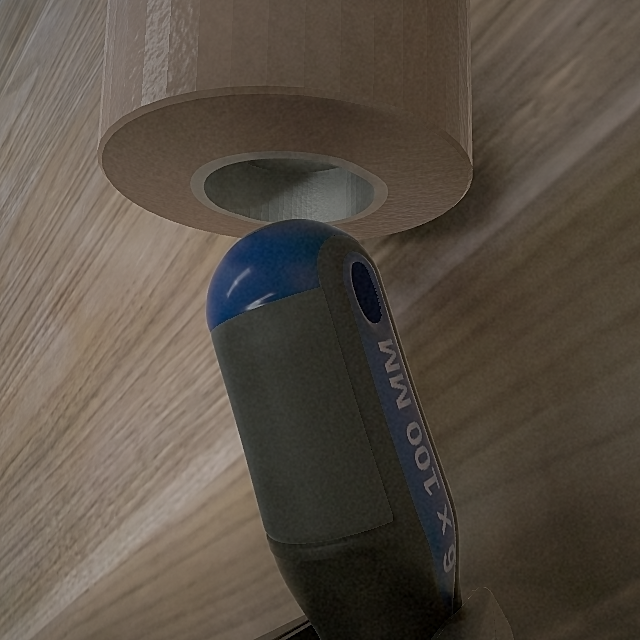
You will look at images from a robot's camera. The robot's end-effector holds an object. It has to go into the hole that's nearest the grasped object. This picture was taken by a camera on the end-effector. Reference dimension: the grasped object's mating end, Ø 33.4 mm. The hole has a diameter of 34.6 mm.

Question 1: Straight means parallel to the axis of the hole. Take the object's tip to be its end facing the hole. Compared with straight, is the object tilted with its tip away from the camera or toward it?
It's tilted with its tip away from the camera.
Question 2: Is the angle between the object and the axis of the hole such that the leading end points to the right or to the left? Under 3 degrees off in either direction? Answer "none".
left
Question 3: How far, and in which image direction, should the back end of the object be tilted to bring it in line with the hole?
18° to the left
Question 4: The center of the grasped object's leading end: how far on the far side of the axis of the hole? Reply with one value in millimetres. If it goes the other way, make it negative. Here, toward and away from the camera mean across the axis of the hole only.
-4
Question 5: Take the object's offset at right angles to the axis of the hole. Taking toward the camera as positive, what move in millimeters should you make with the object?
-4 mm
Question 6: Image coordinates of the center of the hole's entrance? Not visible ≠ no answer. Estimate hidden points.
(290, 197)
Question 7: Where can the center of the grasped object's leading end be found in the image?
(273, 232)
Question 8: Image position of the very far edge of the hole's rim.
(288, 223)
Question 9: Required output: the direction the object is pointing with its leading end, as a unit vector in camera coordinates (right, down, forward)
[-0.29, -0.95, 0.11]
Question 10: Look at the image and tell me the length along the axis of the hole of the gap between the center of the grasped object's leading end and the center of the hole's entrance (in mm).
9 mm
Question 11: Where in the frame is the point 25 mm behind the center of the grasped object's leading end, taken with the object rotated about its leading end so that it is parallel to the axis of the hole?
(269, 360)
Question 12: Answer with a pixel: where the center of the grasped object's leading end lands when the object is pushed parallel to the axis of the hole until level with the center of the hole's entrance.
(275, 189)
